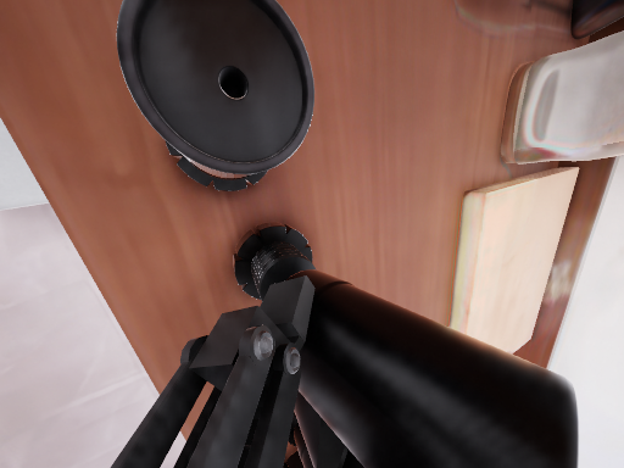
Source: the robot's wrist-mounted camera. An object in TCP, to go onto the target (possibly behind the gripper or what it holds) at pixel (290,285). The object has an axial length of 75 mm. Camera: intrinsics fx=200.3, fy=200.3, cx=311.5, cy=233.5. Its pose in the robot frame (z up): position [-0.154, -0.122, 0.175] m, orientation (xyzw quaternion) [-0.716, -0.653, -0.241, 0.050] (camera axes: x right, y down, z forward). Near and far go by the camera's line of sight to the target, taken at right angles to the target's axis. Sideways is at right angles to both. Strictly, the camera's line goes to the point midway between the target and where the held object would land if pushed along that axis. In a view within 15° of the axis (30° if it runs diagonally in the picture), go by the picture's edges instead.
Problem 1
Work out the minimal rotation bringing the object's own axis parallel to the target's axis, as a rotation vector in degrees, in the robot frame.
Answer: [16, 4, 0]
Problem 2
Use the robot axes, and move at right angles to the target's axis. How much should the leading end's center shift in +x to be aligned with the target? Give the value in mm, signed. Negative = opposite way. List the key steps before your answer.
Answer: Move right ≈ 2.9 mm, along [-0.42, 0.91, 0.00]
Move away from the camera ≈ -0.5 mm, along [0.91, 0.42, 0.00]
x: 2.9 × -0.42 + -0.5 × 0.91 = -1.7 mm
Answer: -1.7
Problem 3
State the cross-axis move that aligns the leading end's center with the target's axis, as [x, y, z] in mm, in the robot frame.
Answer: [-1.6, 2.4, 0.0]
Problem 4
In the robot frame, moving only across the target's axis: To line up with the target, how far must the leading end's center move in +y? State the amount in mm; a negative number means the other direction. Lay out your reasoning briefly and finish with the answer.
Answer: Move right ≈ 2.9 mm, along [-0.42, 0.91, 0.00]
Move away from the camera ≈ -0.5 mm, along [0.91, 0.42, 0.00]
y: 2.9 × 0.91 + -0.5 × 0.42 = 2.4 mm
Answer: 2.4
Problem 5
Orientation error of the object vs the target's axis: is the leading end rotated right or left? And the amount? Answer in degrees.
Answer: 16° left
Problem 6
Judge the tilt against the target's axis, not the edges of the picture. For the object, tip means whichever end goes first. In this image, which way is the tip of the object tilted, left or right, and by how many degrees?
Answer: Left, 16 degrees
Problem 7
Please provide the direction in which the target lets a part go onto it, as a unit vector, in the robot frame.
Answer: [0.00, 0.00, -1.00]
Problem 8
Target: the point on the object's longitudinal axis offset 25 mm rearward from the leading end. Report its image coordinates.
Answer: (343, 344)
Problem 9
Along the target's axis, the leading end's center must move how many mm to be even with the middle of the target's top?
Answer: 24.6 mm
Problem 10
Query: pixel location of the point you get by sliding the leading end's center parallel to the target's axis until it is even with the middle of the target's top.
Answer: (286, 289)
